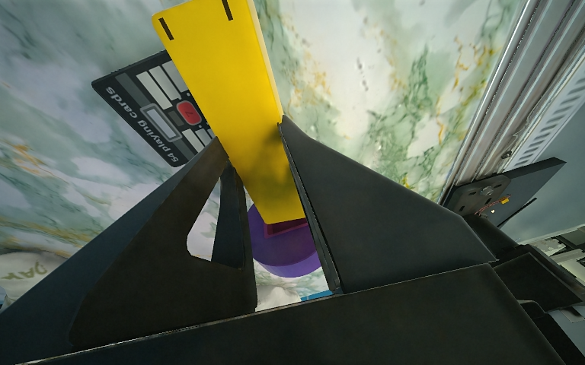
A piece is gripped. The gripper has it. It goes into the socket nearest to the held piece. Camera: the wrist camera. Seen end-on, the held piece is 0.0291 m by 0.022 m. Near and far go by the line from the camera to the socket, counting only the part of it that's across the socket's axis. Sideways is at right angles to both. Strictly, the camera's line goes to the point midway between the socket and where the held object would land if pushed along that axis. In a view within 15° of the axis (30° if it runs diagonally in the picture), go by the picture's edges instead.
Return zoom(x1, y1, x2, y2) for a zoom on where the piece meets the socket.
zoom(130, 20, 390, 280)
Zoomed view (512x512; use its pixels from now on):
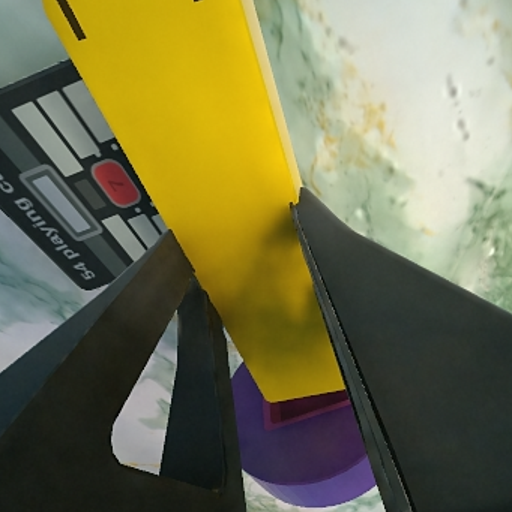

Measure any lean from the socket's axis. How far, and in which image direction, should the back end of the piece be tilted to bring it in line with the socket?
5° to the left

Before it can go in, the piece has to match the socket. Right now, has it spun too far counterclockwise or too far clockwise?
clockwise

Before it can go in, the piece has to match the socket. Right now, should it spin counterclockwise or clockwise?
counterclockwise
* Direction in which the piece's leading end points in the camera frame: [0.23, 0.73, 0.64]
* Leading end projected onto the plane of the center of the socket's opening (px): (319, 393)

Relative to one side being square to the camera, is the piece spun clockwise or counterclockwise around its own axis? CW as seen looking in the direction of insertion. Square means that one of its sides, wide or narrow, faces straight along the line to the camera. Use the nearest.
Clockwise
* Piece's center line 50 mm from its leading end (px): (260, 252)
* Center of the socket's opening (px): (306, 385)

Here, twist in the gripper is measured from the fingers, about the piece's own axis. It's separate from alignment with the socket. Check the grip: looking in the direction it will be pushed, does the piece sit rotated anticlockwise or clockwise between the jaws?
It sits rotated clockwise between the jaws.

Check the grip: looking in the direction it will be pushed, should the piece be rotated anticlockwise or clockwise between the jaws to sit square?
It should be rotated anticlockwise between the jaws.

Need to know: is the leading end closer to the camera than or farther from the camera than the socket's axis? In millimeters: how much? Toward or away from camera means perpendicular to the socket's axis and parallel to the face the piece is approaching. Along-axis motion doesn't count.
Closer, 6 mm
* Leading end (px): (307, 372)
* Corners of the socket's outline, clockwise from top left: (267, 374), (338, 350), (352, 398), (270, 425)
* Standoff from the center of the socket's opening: 13 mm
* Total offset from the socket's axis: 7 mm
